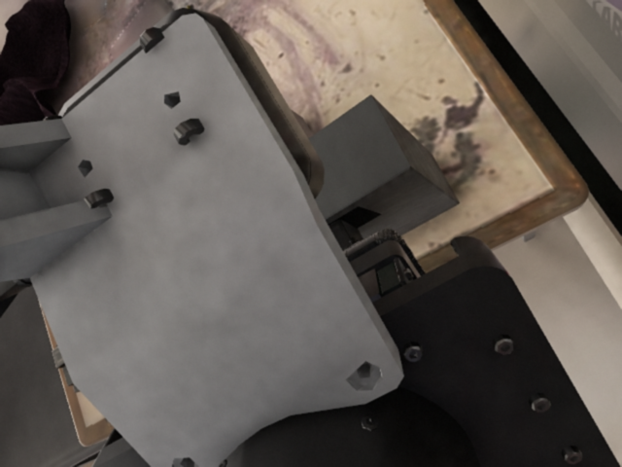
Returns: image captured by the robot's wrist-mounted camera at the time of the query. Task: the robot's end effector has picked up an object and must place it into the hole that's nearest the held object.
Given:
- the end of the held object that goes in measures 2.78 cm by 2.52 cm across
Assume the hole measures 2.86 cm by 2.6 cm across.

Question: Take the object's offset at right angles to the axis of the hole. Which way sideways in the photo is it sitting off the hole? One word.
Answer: left
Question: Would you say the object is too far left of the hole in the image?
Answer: Yes
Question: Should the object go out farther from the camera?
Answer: No
